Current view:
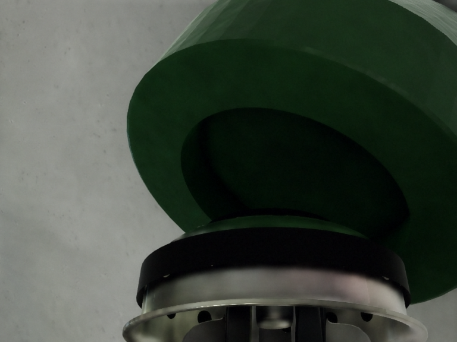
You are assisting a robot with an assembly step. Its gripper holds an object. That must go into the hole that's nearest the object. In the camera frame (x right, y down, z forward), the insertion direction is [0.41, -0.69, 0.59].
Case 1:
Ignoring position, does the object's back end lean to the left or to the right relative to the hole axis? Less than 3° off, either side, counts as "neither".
right

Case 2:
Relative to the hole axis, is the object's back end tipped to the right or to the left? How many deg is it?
24° right

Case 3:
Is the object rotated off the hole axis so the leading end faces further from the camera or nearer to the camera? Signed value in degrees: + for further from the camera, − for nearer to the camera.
-7

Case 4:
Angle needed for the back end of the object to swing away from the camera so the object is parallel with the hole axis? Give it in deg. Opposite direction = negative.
-7

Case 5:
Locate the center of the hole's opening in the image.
(286, 201)

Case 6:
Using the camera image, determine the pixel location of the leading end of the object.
(269, 237)

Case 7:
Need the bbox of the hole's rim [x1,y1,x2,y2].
[180, 107, 409, 274]

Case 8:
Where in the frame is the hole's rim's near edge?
(323, 123)

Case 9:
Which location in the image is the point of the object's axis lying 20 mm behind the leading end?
(270, 302)

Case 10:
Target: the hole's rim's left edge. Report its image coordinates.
(181, 151)

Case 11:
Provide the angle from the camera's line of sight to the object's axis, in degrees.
68

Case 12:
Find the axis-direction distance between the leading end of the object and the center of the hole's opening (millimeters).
15.1

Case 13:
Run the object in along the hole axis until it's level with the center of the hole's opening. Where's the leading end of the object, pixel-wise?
(286, 201)

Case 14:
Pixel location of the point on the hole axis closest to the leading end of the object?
(269, 237)

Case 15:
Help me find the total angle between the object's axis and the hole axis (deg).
25
